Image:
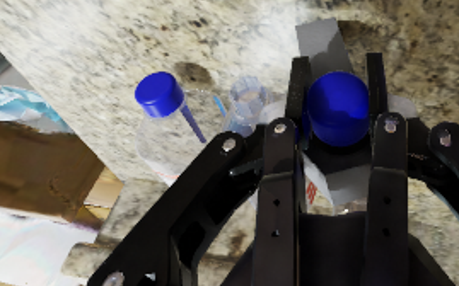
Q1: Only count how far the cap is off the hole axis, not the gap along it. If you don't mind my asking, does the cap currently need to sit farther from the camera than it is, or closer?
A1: closer

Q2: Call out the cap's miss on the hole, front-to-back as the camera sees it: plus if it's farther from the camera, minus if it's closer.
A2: +1.5 mm

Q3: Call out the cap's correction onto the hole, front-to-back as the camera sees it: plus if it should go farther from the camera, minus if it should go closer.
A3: -1.5 mm
